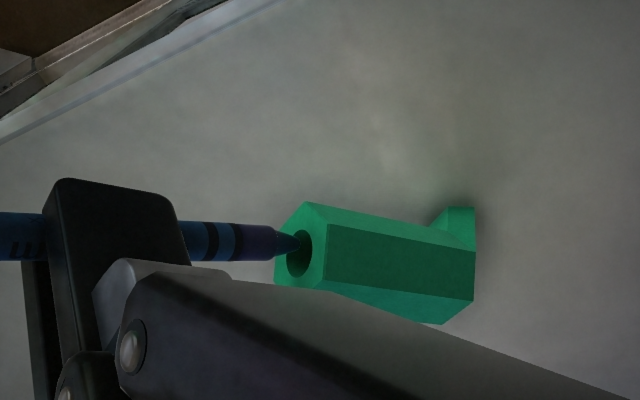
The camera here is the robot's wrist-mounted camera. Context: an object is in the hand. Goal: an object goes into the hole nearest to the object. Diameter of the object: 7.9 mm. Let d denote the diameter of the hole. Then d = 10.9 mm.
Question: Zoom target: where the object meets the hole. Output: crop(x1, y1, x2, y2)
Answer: crop(200, 150, 360, 310)
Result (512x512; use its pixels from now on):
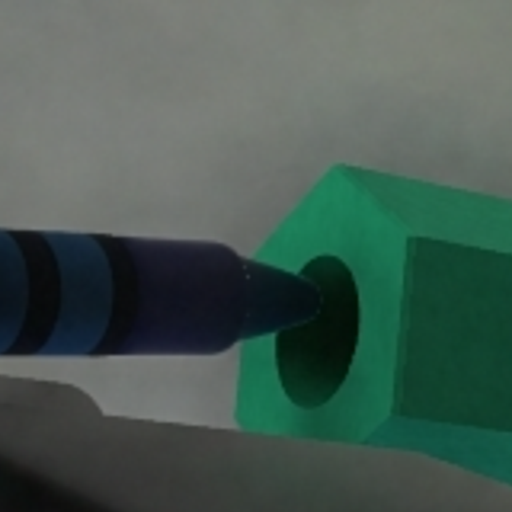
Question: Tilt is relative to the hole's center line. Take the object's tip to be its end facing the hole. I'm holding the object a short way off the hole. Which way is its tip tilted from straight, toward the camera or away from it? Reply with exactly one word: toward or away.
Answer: away
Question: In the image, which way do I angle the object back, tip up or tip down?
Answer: Tip down
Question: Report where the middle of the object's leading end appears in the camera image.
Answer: x=314, y=300
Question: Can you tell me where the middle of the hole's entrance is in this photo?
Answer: x=316, y=331
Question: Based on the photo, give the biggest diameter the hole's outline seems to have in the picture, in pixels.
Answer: 156 px
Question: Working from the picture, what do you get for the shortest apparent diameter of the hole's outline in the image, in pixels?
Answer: 81 px
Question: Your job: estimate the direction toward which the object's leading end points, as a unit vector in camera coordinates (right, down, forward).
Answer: [0.73, 0.06, 0.69]
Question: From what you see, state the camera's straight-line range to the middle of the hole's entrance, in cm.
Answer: 16.2 cm
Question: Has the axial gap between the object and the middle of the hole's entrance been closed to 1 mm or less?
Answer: yes
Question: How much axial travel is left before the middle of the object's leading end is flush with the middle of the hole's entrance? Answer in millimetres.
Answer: 0.7 mm
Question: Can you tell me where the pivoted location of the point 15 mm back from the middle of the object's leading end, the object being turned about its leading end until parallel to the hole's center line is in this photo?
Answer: x=124, y=267
